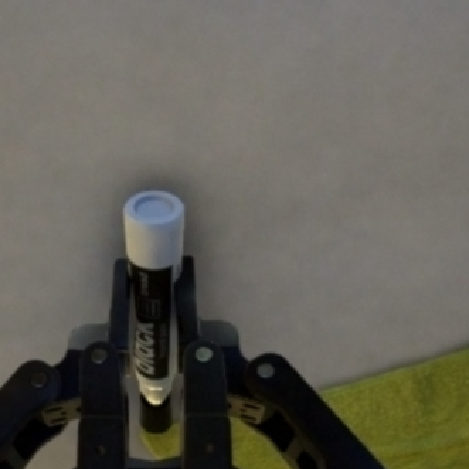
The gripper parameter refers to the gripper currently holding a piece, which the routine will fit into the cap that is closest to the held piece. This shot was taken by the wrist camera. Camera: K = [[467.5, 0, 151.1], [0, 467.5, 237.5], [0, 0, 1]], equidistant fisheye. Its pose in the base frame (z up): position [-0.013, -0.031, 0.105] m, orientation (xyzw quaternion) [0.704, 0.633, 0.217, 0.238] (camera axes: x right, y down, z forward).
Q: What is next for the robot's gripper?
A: Swing the piece's tail end 2° away from the camera, pivoting on its leading end. Shift the piece 4.1 mm away from the camera. Then guide it straight in.

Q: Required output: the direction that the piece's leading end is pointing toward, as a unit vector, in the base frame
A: [1.00, -0.09, -0.04]

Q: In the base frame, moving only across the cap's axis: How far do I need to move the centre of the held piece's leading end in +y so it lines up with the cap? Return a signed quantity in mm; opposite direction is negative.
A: -0.2

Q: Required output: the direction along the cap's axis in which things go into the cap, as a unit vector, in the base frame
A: [1.00, -0.07, 0.00]
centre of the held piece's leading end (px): (155, 397)
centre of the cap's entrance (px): (155, 396)
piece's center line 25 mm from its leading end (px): (155, 367)
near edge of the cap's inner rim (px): (156, 409)
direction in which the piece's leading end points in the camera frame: [0.01, 0.77, 0.64]
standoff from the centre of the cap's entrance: 5.7 mm
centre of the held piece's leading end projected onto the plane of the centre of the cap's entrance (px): (156, 403)
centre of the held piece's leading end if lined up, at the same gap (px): (155, 390)
